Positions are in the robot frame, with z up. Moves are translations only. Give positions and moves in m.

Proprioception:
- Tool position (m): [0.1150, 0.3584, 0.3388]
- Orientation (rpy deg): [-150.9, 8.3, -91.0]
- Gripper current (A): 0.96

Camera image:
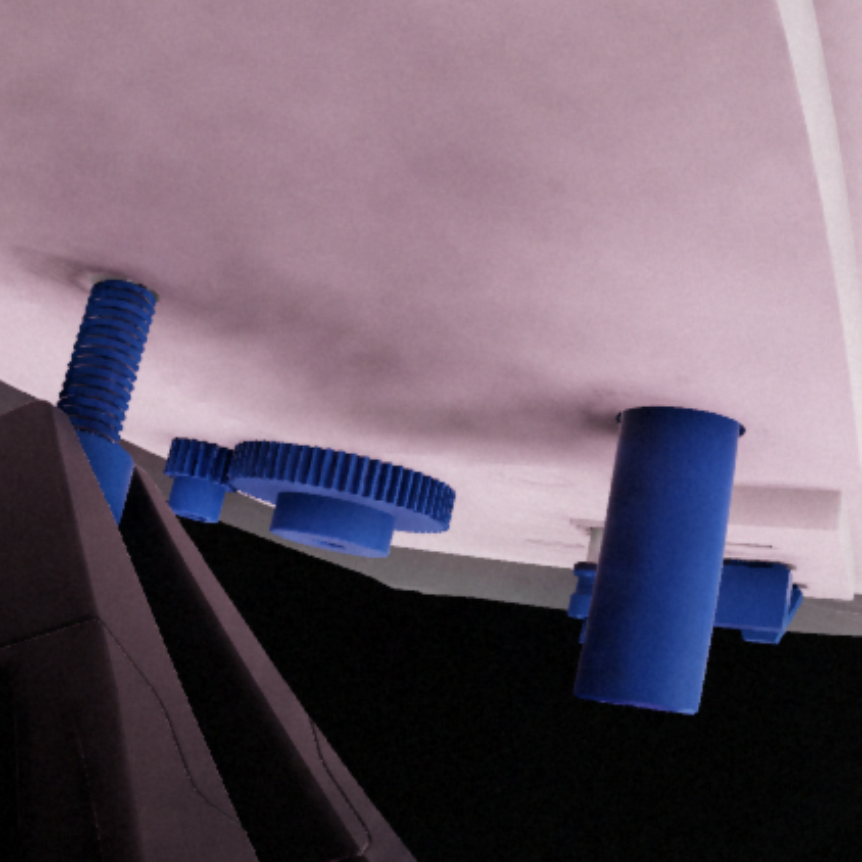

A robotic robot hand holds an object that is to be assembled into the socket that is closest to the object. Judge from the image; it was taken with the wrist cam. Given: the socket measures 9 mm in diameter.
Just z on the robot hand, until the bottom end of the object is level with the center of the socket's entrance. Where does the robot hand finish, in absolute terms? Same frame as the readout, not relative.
[0.1150, 0.3584, 0.3373]

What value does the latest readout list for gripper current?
0.96 A
